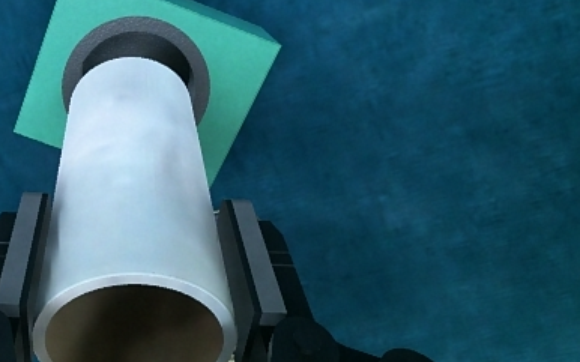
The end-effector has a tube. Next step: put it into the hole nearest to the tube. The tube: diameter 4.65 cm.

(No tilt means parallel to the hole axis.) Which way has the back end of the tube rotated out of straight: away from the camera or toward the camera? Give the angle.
Away from the camera, 12°
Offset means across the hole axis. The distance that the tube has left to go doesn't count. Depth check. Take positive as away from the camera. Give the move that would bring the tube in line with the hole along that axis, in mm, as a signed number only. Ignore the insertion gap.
-3.1
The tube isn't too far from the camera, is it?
Yes, it is.
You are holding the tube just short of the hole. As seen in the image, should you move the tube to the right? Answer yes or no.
Yes
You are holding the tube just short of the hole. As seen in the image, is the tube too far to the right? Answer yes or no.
No
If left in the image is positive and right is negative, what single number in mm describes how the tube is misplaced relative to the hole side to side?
+1.7 mm
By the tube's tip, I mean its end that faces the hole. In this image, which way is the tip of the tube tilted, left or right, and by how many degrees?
Left, 2 degrees
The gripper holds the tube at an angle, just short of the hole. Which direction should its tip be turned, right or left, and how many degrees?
Right, 2 degrees
